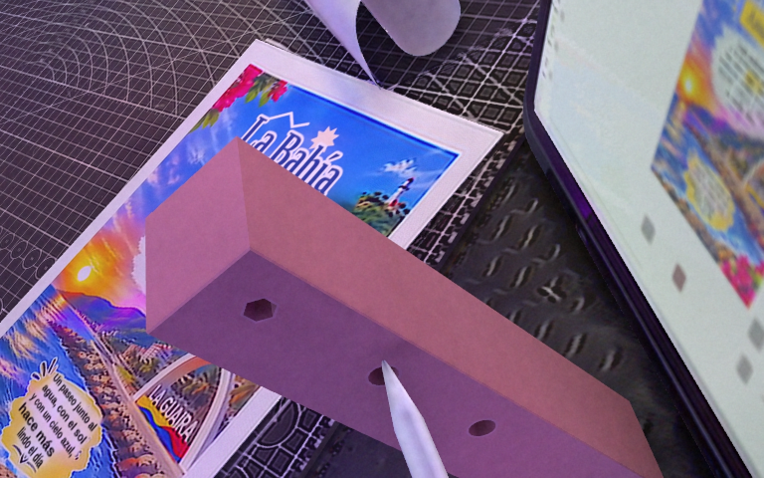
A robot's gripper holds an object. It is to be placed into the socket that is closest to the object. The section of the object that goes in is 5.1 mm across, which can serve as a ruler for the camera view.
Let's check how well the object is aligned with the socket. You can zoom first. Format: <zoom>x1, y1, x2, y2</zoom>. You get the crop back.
<zoom>280, 260, 490, 470</zoom>
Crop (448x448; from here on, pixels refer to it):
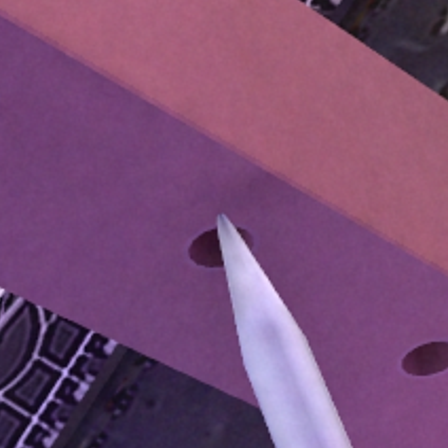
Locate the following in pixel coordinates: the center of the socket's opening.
(221, 247)
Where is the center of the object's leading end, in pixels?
(220, 217)
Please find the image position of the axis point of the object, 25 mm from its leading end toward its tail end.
(294, 397)
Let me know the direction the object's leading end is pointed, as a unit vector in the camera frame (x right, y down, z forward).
[-0.27, -0.56, 0.79]
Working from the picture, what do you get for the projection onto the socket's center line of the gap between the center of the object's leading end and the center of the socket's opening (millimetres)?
3.1 mm
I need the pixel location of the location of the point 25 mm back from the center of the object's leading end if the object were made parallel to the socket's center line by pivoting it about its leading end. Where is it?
(270, 430)
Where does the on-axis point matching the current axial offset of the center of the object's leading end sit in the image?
(226, 270)
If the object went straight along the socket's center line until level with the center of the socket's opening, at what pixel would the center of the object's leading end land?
(215, 193)
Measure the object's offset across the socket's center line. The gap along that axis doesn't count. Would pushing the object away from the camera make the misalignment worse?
No
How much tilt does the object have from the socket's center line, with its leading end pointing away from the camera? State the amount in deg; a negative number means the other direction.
9
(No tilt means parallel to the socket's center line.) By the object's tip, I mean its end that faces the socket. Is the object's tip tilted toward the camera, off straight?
No.
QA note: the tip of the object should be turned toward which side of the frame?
Right
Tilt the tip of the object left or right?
Right
